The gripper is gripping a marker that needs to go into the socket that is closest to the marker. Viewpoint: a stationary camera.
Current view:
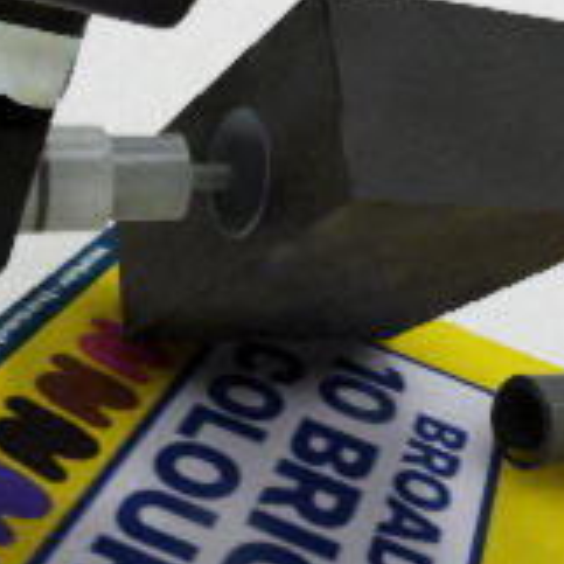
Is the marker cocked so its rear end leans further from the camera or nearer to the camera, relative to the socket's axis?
further
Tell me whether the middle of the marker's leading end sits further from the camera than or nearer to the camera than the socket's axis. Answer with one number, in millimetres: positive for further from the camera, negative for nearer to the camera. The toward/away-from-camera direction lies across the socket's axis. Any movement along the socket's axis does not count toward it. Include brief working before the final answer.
Leading end at (233, 175), socket at (237, 172)
Gap along the axis ≈ 0.7 mm
Pushed straight in, it lands at (237, 176)
Its miss has a component of 0.5 px nearer to the camera
Scale that way ≈ 3.31 px/mm
Offset = 0.5 / 3.31 = 0.2 mm
Final answer: -0.2
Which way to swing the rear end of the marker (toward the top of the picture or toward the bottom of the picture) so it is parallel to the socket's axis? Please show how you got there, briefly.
Leading end at (233, 175)
20 mm back along its center line: (91, 178)
If it were straight, that would be at (98, 166)
The difference has a component of 12.2 px toward the bottom of the picture
At about 7.53 px/mm, that's 12.2 / 7.53 = 1.6 mm
Its rear end leans asin(1.6 / 20) = 5° that way, so its leading end points toward the top of the picture
Final answer: up
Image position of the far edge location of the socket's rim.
(210, 170)
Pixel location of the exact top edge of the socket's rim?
(241, 111)
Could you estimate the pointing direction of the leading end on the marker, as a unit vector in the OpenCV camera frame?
[0.92, 0.00, 0.39]
